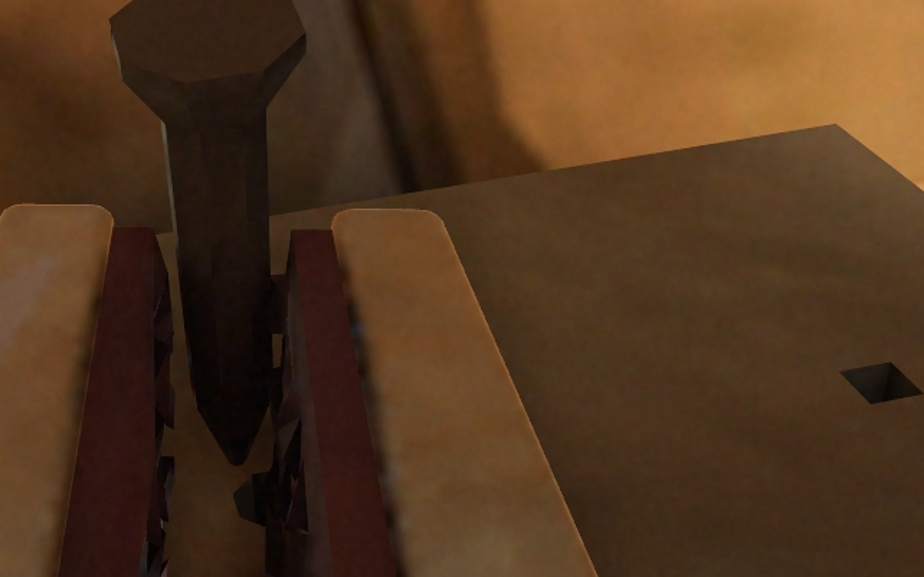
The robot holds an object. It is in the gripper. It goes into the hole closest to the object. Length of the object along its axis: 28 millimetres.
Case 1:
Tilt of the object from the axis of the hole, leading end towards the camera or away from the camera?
away
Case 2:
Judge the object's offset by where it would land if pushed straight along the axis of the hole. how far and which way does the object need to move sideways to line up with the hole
2 mm right
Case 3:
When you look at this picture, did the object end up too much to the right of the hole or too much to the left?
left
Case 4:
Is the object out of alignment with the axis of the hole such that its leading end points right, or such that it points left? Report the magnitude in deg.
left, 1.0 degrees
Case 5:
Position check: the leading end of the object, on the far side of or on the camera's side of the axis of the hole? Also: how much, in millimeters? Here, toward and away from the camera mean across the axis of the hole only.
camera's side, 1 mm
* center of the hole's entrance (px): (278, 497)
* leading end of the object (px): (237, 459)
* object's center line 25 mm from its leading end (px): (210, 78)
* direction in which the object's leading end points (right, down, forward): [0.04, 0.73, 0.68]
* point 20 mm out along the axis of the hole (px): (254, 185)
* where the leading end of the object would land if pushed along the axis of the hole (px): (241, 509)
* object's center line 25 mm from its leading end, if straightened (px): (197, 30)
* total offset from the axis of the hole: 2 mm
